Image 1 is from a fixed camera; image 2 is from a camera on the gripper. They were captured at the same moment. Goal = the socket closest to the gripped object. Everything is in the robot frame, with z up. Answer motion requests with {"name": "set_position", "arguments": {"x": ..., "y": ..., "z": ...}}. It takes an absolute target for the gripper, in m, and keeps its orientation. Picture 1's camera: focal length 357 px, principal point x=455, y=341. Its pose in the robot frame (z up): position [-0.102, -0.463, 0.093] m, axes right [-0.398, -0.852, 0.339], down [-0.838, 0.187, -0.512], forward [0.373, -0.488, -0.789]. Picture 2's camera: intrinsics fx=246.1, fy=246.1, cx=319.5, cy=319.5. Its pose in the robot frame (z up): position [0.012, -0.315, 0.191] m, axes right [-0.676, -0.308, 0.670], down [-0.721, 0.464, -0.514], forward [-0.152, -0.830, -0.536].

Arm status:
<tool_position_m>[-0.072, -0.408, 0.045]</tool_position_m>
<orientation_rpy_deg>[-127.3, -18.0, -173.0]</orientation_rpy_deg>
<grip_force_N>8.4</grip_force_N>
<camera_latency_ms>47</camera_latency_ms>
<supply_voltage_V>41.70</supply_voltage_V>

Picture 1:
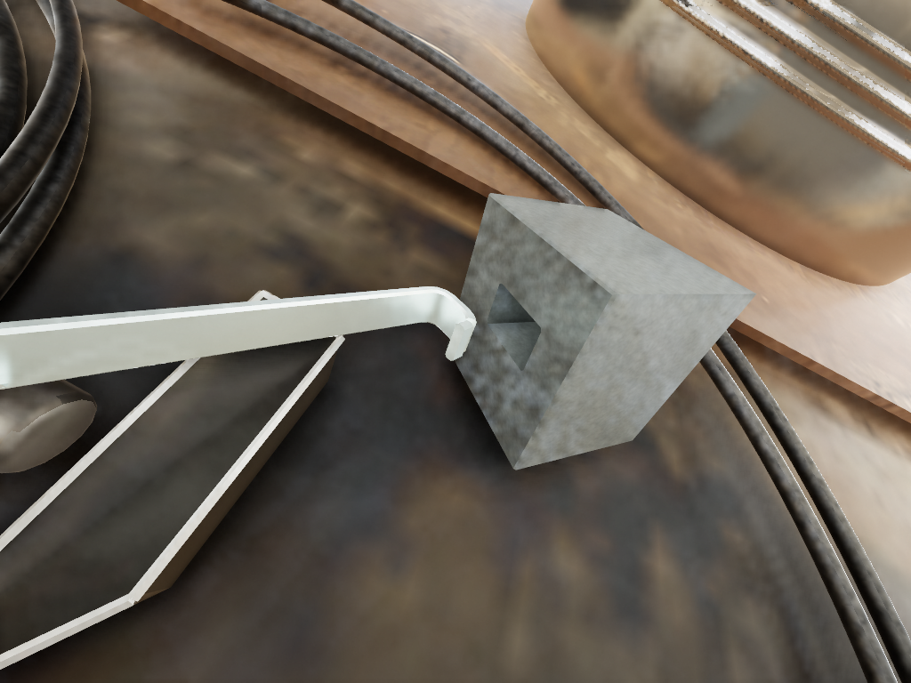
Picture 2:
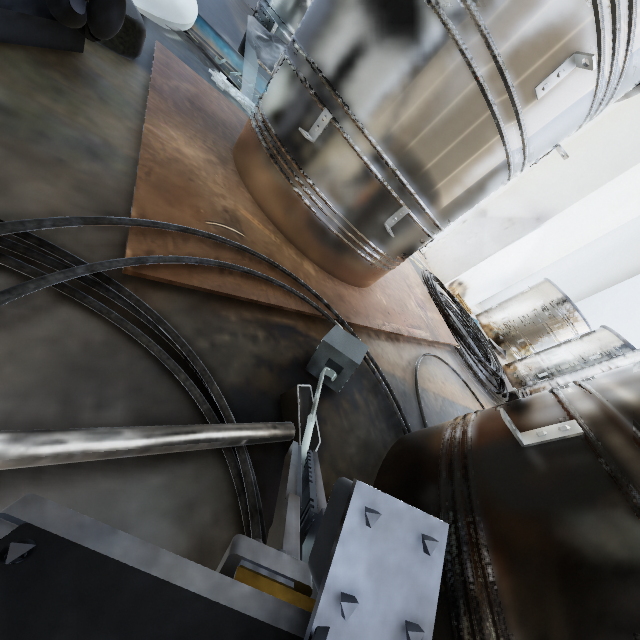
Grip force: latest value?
8.4 N
